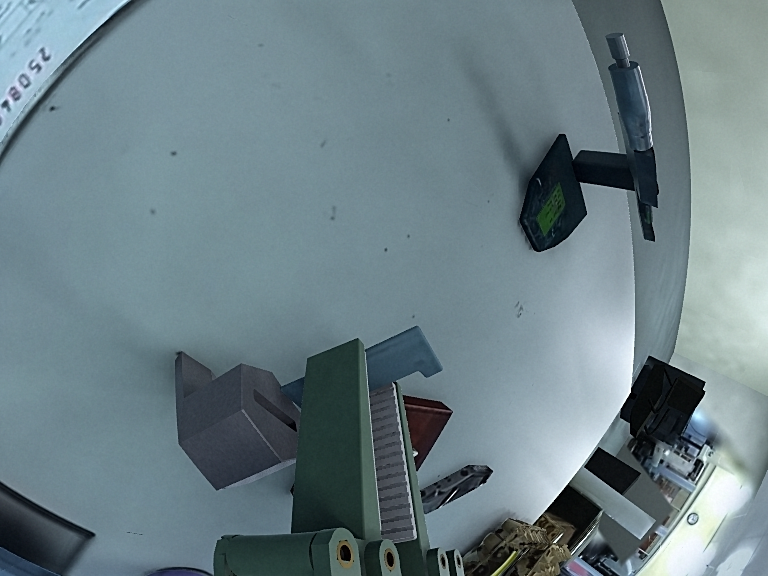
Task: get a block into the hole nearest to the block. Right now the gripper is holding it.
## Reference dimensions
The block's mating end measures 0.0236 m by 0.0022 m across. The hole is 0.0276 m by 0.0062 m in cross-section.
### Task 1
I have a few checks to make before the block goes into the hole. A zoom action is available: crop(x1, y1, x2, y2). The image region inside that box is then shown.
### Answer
crop(190, 200, 470, 480)
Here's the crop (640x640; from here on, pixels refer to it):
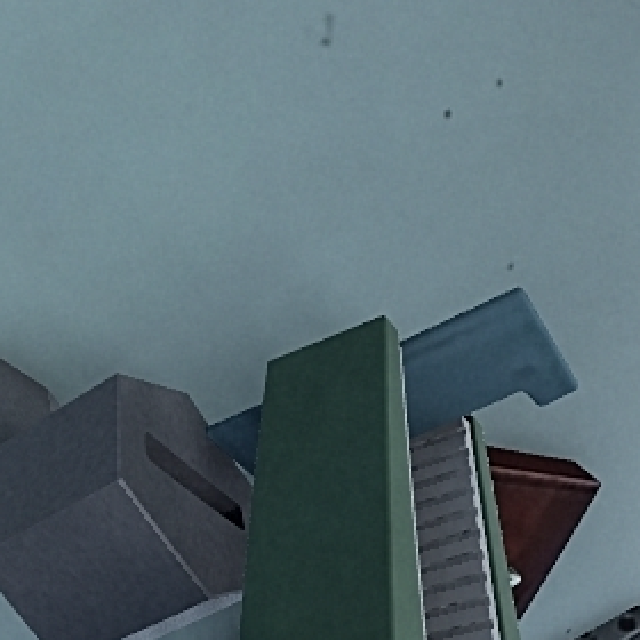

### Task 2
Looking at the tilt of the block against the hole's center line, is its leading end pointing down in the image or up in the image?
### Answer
Up

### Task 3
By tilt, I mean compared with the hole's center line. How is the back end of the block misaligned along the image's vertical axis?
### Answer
Tilted down

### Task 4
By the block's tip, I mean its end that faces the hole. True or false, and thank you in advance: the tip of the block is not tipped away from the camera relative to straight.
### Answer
False

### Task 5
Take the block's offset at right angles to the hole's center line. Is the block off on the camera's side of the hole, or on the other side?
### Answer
the other side

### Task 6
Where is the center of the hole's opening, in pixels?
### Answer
[196, 484]

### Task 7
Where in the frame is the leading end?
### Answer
[238, 462]

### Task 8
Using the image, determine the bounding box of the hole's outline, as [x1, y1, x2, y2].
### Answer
[144, 429, 245, 532]

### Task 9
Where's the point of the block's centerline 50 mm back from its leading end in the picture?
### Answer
[474, 372]

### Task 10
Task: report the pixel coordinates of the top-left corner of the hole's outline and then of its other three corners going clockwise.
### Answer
[144, 429], [240, 506], [245, 532], [145, 457]

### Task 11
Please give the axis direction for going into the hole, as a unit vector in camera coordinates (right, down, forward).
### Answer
[-0.86, 0.51, 0.00]

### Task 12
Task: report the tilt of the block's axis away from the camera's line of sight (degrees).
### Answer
61°

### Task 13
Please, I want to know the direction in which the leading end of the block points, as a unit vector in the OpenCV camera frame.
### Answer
[-0.90, 0.41, 0.14]

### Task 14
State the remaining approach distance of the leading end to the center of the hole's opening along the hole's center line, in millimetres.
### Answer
1 mm

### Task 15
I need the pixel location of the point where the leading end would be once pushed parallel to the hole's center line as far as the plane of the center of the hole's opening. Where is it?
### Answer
[233, 465]

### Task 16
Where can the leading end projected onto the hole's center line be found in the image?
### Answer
[202, 481]
